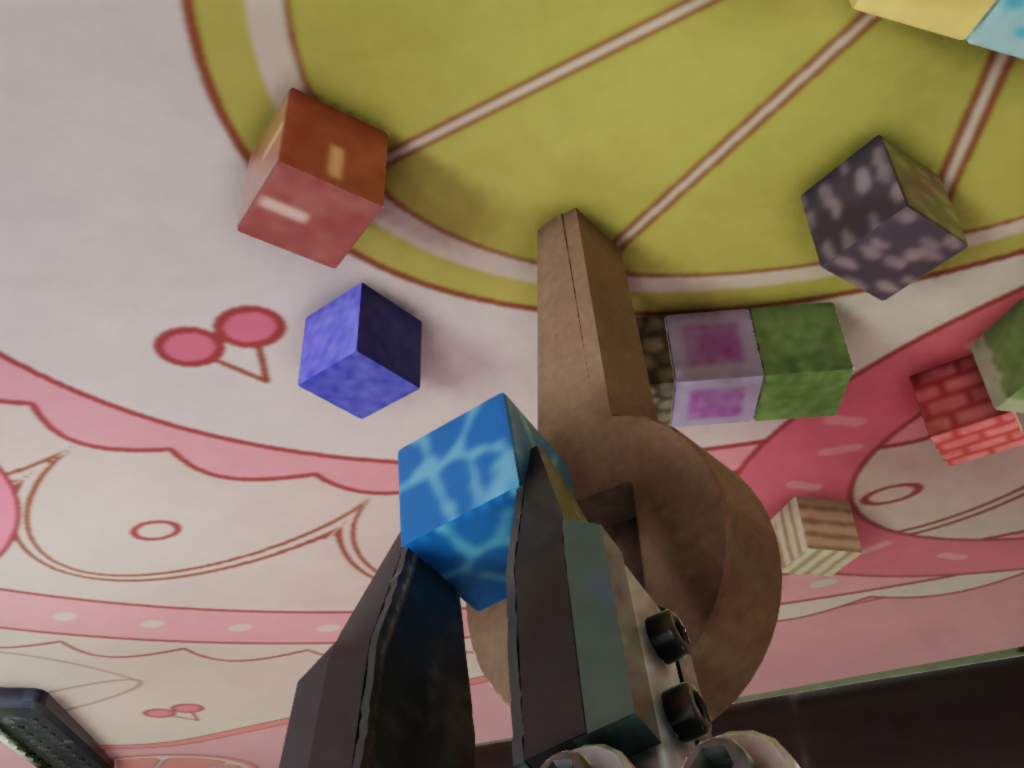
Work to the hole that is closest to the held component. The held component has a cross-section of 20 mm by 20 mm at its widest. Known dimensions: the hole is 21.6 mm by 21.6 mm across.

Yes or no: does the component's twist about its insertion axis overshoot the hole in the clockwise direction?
No
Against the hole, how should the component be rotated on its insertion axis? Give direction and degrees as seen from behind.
Clockwise 13.3°
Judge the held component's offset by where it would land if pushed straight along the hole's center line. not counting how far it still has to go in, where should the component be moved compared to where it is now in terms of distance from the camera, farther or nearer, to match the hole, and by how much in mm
nearer, 3.3 mm
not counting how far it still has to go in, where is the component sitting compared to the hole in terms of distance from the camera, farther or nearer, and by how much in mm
farther, 3.3 mm
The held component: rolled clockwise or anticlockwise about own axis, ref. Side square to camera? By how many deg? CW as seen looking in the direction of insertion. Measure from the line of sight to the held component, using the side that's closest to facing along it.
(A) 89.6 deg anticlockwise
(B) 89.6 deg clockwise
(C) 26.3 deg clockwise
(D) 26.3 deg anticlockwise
C
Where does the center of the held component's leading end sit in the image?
[524, 536]
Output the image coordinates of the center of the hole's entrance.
[583, 560]
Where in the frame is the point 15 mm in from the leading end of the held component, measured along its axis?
[472, 484]
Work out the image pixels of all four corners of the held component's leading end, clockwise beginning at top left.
[466, 517], [568, 463], [591, 559], [477, 615]
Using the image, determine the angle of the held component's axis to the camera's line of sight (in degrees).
46.3
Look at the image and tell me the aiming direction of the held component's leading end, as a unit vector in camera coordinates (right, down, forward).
[0.53, 0.61, 0.59]
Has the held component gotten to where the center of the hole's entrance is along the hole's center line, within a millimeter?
No
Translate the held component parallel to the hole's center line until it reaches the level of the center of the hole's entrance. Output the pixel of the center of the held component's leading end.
[567, 558]
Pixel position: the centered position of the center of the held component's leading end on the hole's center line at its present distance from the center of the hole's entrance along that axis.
[540, 538]
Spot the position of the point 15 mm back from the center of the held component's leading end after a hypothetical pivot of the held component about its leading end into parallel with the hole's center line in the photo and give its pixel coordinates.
[460, 504]
